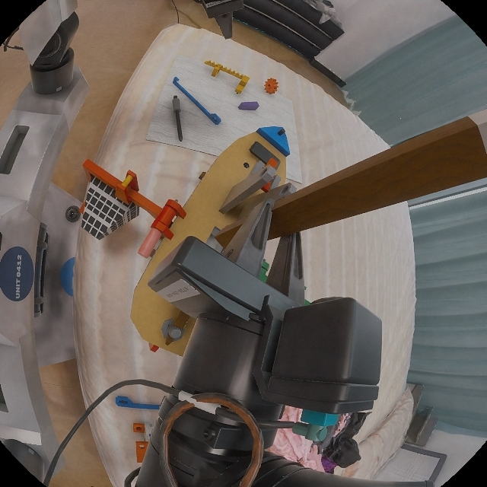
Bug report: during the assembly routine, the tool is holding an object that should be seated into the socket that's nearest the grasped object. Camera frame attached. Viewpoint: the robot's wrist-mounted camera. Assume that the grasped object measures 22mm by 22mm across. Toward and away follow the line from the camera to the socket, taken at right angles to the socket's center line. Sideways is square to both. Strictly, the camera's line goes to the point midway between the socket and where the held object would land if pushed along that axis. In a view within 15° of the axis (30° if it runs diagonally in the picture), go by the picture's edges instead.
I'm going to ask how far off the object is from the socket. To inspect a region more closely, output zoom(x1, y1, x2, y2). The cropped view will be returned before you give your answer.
zoom(160, 180, 260, 280)
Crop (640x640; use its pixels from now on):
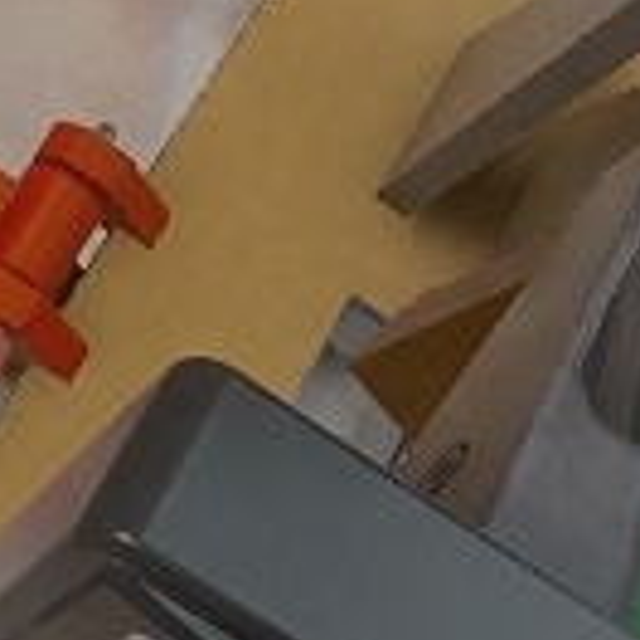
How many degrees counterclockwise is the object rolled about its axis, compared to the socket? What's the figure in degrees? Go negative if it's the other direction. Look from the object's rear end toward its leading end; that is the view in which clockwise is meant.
-16
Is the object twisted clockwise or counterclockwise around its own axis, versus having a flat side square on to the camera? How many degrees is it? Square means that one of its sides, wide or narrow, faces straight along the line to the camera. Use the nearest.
counterclockwise, 22°
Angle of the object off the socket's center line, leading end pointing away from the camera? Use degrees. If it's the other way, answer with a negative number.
-1
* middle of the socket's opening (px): [366, 394]
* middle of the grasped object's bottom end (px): [422, 373]
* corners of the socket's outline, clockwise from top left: [352, 293], [450, 360], [382, 496], [277, 430]
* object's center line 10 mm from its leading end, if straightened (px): [446, 363]
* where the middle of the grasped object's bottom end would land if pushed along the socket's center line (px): [365, 397]
